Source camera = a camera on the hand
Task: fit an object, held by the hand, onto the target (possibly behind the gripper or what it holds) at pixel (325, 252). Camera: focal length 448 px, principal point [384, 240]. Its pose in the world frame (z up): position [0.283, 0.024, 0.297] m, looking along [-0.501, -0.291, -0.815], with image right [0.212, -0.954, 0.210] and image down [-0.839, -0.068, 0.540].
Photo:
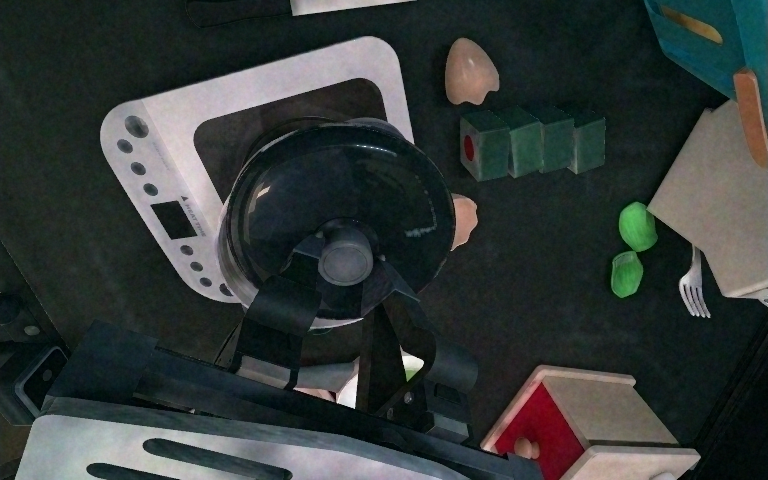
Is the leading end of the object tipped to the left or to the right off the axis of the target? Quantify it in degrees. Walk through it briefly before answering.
Leading end at [343, 229]
30 mm back along its center line: [344, 264]
If it were straight, that would be at [352, 263]
The difference has a component of 7.8 px to the left
At about 2.18 px/mm, that's 7.8 / 2.18 = 3.6 mm
Its tail end leans asin(3.6 / 30) = 7° that way, so its leading end points to the right
So: Right, 7°
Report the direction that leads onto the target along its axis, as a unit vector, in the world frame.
[0.00, 0.00, -1.00]
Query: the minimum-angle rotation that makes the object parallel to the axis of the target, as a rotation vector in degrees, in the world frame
[7, 2, 0]
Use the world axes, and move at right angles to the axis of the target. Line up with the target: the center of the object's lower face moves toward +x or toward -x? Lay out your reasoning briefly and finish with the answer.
Move to the right ≈ -11.8 mm, along [0.33, -0.94, 0.00]
Move further from the camera ≈ 17.9 mm, along [-0.94, -0.33, 0.00]
x: -11.8 × 0.33 + 17.9 × -0.94 = -20.7 mm
So: -x
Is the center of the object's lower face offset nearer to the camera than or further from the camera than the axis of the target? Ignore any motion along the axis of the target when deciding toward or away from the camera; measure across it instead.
Nearer
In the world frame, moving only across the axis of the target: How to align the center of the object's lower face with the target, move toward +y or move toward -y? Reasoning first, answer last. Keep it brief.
Move to the right ≈ -11.8 mm, along [0.33, -0.94, 0.00]
Move further from the camera ≈ 17.9 mm, along [-0.94, -0.33, 0.00]
y: -11.8 × -0.94 + 17.9 × -0.33 = 5.2 mm
So: +y
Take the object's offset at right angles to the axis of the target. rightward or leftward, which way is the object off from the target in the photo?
rightward
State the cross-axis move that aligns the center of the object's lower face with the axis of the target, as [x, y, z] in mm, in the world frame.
[-20.8, 5.2, 0.0]
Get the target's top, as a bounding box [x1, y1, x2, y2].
[214, 153, 424, 329]
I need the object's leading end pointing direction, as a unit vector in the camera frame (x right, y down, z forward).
[-0.09, -0.56, 0.83]
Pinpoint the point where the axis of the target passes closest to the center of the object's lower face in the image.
[327, 262]
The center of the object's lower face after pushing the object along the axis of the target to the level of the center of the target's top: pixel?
[341, 220]
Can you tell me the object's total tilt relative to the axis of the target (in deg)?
7°
